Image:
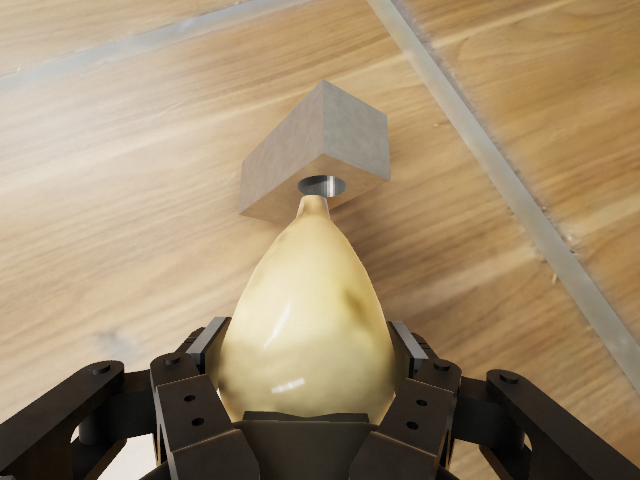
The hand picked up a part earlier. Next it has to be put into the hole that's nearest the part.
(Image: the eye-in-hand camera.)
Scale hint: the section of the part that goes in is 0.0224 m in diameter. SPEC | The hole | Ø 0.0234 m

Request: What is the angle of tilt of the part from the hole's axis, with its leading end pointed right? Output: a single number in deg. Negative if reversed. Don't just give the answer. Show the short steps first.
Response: Leading end at [313, 198]
50 mm back along its center line: [309, 306]
If it were straight, that would be at [312, 306]
The difference has a component of 2.5 px left
At about 2.34 px/mm, that's 2.5 / 2.34 = 1.1 mm
Its rear end leans asin(1.1 / 50) = 1° that way, so its leading end points right
Answer: +1

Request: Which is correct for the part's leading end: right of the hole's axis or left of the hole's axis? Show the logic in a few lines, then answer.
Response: Leading end at [313, 198], hole at [322, 187]
Gap along the axis ≈ 5.1 mm
Pushed straight in, it lands at [314, 188]
Its miss has a component of 7.9 px left
Scale that way ≈ 2.11 px/mm
Offset = 7.9 / 2.11 = 3.7 mm
Answer: left

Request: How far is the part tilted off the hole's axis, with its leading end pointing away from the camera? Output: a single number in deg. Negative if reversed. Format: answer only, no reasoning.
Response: 0

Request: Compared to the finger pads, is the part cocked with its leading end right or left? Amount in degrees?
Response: 0°
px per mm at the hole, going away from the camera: 0.9
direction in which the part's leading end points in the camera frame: [0.03, -0.96, 0.29]
